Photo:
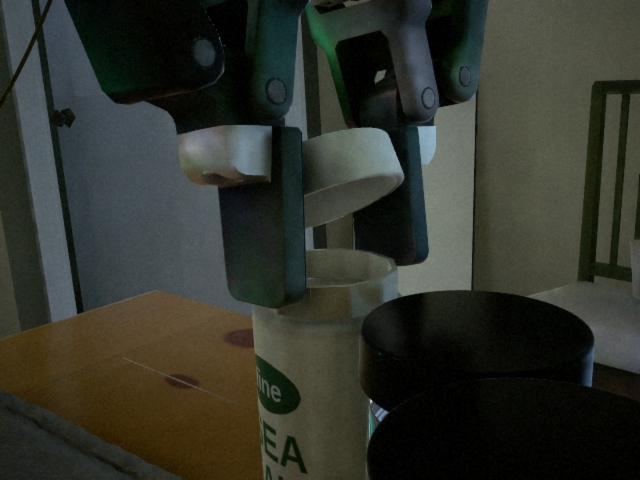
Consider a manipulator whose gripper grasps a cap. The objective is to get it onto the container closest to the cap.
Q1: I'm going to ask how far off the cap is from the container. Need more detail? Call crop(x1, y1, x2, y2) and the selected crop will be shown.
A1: crop(200, 80, 450, 330)
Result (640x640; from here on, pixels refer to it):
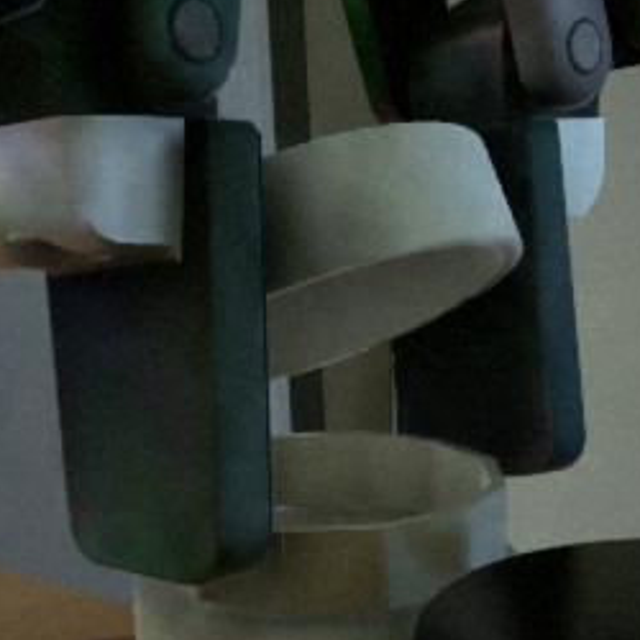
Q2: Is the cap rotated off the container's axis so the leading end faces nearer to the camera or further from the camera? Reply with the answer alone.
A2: Nearer
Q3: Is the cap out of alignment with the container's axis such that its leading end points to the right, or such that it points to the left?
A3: Right
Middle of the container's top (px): (327, 475)
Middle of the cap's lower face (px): (325, 324)
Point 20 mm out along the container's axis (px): (321, 280)
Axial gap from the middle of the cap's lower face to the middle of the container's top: 0.016 m
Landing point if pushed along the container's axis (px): (329, 475)
